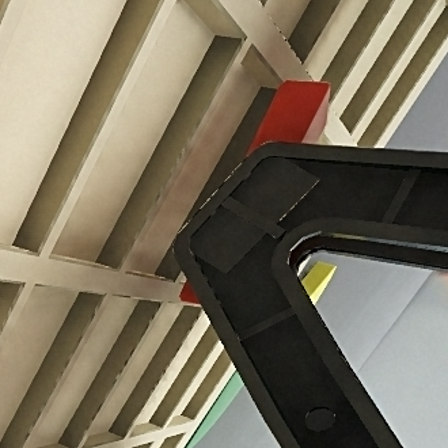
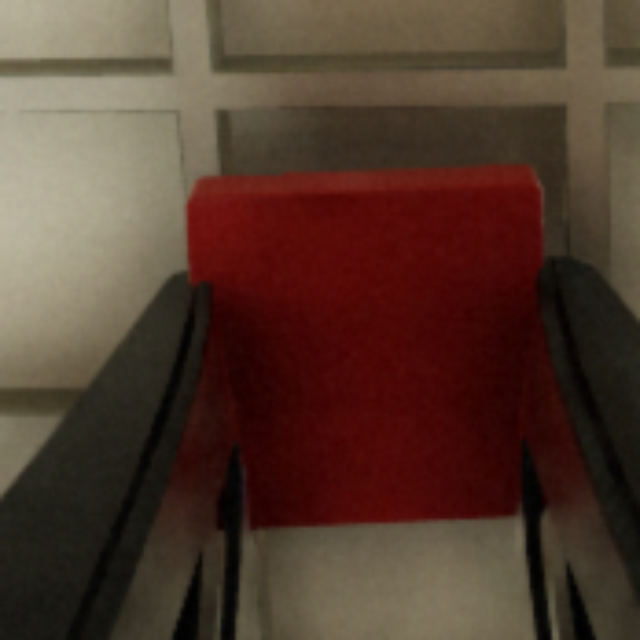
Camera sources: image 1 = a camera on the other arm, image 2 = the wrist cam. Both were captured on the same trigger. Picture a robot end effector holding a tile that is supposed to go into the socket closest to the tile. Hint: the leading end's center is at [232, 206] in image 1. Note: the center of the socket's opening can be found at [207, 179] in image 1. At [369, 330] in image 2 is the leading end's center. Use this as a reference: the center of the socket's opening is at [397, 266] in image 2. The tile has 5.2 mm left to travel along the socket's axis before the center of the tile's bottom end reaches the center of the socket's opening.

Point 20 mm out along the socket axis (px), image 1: [371, 215]
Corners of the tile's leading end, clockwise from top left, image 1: [282, 77], [286, 117], [195, 303], [176, 300]
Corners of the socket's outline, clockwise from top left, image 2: [217, 110], [564, 106], [571, 418], [242, 415]
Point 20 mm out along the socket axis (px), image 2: [369, 422]
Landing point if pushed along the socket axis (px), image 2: [377, 295]
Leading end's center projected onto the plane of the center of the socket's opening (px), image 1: [193, 197]
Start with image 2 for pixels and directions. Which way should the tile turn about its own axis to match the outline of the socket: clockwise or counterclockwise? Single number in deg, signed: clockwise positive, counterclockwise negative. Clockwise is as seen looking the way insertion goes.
-1.0
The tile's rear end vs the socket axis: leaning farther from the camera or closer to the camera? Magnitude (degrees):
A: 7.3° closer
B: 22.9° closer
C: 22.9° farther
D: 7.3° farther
A
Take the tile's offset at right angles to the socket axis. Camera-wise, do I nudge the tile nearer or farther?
nearer
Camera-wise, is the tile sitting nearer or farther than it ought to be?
farther
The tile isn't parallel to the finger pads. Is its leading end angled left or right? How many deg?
Left, 0.1°
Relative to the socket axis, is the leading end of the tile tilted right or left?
Left
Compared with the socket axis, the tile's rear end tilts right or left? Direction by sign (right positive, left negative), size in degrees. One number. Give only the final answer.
5.6
